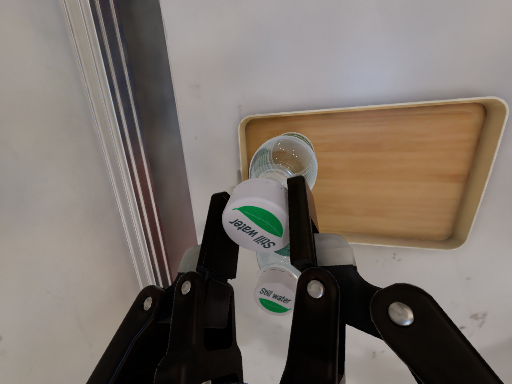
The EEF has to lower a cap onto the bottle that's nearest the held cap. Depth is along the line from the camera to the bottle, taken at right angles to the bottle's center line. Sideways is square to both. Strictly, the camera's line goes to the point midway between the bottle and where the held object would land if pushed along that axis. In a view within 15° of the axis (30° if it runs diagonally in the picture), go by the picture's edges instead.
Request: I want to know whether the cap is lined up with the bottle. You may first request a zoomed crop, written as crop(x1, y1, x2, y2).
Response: crop(200, 140, 330, 270)
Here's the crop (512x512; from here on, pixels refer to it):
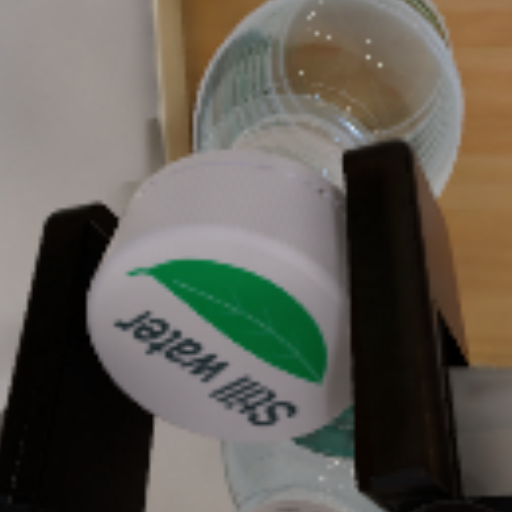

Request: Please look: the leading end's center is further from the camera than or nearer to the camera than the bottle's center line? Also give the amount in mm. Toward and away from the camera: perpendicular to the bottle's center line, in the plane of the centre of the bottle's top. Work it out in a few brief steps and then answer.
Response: Leading end at (247, 263), bottle at (271, 227)
Gap along the axis ≈ 22.3 mm
Pushed straight on, it lands at (278, 205)
Its miss has a component of 23.2 px nearer to the camera
Scale that way ≈ 6.09 px/mm
Offset = 23.2 / 6.09 = 3.8 mm
So: Nearer, 3.8 mm

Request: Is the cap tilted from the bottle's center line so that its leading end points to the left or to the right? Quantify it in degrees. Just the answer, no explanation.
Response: Left, 7°

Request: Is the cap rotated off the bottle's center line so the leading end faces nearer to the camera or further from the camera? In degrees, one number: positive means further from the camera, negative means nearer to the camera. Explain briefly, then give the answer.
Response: If it were straight, the cap would be seen about 26° from end-on
It's seen about 39° from end-on
Its back end leans 39 - 26 = 13° further from the camera, so its leading end points nearer to the camera
So: -13
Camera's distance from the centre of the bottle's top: 11.9 cm
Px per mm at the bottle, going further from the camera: 6.0
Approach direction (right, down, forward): [0.24, -0.32, 0.92]
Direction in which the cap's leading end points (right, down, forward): [0.22, -0.54, 0.81]
